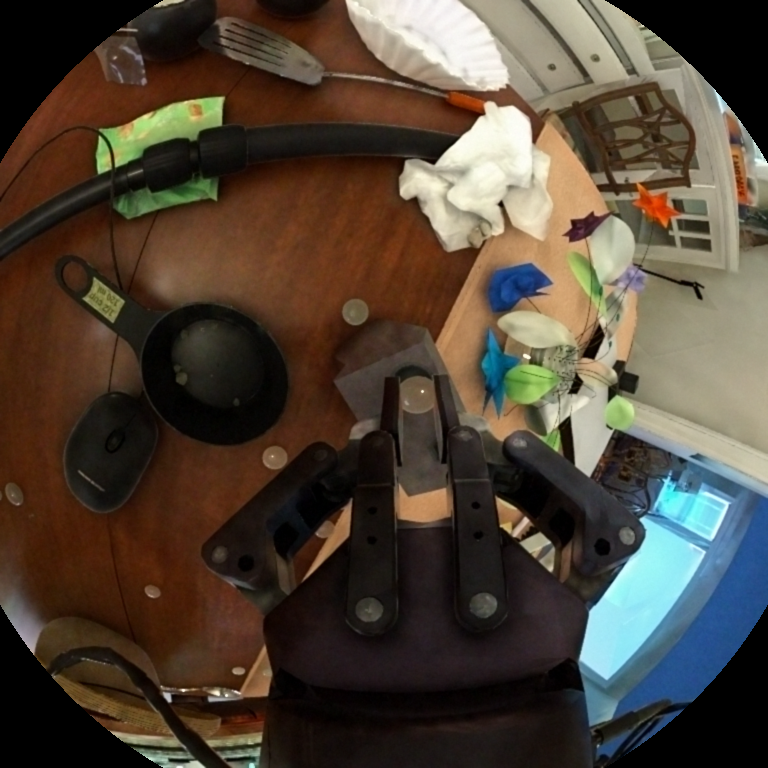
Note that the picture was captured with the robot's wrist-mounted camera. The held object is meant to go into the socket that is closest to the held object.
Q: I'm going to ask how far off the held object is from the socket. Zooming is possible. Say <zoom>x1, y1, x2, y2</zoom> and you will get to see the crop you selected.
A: <zoom>370, 320, 490, 440</zoom>
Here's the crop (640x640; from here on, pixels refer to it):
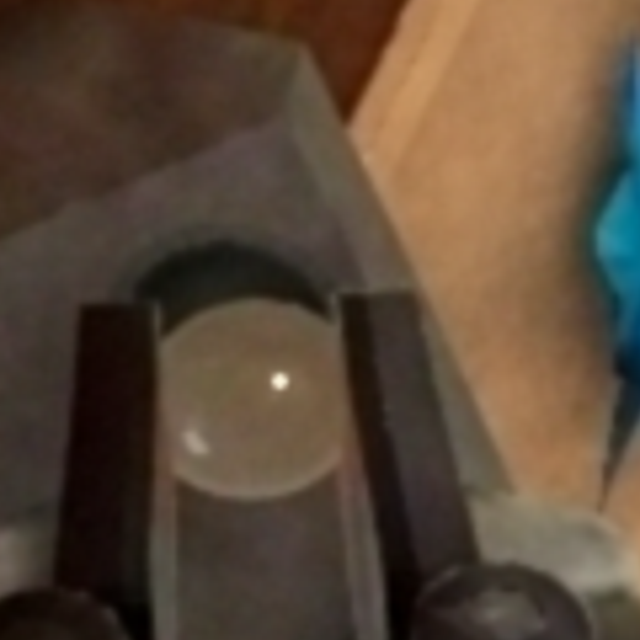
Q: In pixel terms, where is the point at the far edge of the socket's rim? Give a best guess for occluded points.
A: [202, 426]
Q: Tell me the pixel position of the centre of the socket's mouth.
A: [224, 337]
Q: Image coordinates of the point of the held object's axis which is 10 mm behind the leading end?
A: [255, 443]
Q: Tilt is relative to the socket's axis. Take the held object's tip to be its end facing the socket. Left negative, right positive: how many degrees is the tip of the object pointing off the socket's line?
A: -10°
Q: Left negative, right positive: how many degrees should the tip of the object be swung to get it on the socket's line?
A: 10°
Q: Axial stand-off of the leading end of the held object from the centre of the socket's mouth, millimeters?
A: 20.1 mm
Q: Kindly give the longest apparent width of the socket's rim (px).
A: 209 px
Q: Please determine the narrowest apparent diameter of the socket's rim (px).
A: 185 px
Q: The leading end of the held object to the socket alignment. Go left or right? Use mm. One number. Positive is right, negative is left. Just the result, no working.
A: -3.4
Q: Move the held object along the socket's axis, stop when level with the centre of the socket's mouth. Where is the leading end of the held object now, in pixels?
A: [273, 283]
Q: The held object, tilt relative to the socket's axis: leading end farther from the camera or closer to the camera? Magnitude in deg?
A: closer, 6 degrees
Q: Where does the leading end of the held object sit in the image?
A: [251, 374]
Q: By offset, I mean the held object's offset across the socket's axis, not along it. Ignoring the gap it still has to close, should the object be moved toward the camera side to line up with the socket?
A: No
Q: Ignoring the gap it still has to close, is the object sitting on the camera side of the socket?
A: Yes
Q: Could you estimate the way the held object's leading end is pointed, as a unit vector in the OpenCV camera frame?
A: [0.06, -0.57, 0.82]
